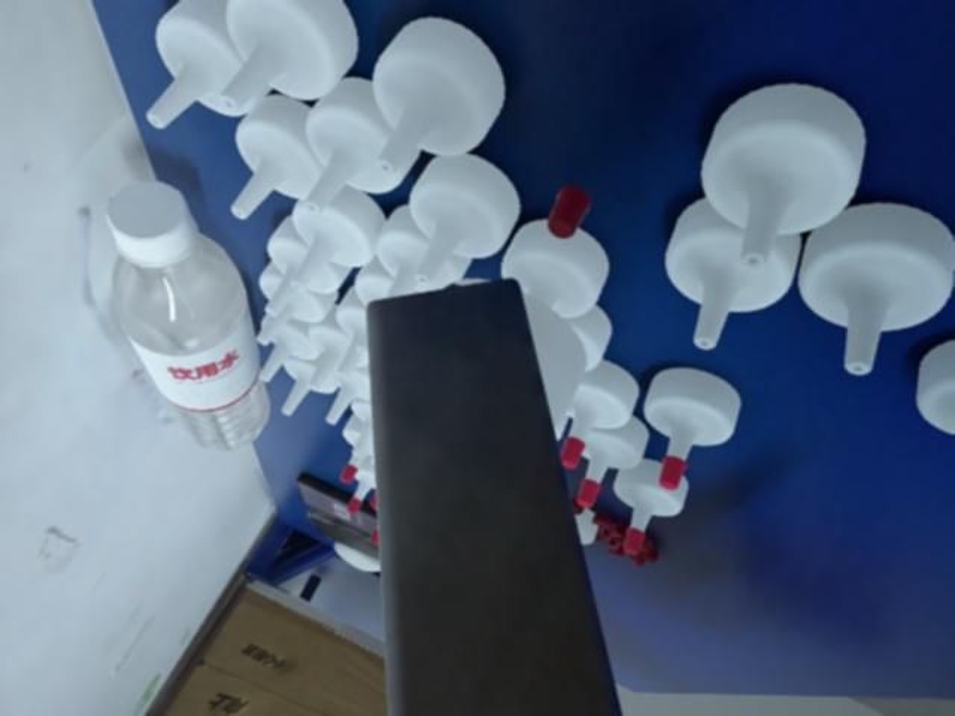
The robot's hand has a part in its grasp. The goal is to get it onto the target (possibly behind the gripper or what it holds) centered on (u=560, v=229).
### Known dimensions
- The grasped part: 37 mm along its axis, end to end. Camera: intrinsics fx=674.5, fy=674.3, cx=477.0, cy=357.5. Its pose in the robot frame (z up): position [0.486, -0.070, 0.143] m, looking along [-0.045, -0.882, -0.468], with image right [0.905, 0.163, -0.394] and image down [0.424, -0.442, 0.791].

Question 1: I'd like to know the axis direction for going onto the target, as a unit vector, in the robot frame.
[0.00, 0.00, -1.00]
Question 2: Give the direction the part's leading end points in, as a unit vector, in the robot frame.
[0.05, 0.02, -1.00]
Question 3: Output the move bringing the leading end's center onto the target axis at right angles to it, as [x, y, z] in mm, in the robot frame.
[-0.2, -4.0, 0.0]
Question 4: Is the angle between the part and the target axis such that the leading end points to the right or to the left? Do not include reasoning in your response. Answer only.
right
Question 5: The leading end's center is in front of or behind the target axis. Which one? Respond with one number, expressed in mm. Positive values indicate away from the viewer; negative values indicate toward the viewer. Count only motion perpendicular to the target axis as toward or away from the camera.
-4
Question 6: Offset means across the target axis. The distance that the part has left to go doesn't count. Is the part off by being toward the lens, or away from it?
Toward the lens, 4 mm.
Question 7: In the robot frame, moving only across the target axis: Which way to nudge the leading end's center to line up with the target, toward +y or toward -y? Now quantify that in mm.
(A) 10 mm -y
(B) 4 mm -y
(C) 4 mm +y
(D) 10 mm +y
B
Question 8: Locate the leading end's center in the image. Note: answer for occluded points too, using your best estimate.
(509, 335)
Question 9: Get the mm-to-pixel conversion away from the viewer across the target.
2.9
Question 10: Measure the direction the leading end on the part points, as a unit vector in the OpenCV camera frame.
[0.44, -0.78, 0.45]
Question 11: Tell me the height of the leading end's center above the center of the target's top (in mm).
34
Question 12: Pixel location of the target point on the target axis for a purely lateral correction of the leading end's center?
(505, 344)
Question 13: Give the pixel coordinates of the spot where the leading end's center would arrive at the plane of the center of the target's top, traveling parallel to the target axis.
(565, 219)
